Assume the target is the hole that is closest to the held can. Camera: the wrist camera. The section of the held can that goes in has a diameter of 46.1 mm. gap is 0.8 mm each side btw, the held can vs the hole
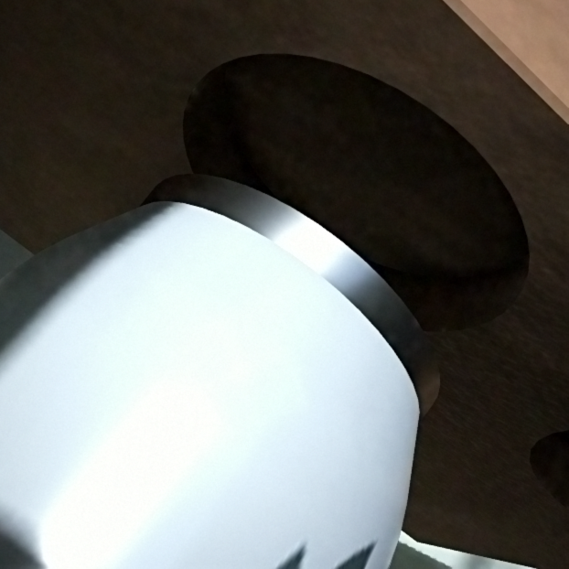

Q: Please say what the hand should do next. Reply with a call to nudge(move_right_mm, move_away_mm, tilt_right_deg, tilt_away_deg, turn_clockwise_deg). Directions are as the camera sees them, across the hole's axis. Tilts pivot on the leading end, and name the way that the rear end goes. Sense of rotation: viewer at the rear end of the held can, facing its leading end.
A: nudge(-0.3, -3.2, 5, 0, 0)
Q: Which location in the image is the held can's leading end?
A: (281, 308)
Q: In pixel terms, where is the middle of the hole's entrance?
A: (338, 215)
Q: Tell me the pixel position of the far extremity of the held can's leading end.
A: (251, 354)
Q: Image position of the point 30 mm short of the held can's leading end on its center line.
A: (118, 519)
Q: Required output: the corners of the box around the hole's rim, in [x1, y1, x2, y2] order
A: [183, 53, 528, 331]
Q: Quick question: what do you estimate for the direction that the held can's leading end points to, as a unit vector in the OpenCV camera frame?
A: [0.57, -0.70, 0.43]
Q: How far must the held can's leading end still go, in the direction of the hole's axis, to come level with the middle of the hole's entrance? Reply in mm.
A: 13.8 mm
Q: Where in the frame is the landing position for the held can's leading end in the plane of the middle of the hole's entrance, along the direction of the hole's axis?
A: (333, 228)
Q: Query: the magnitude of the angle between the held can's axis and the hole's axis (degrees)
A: 5 degrees
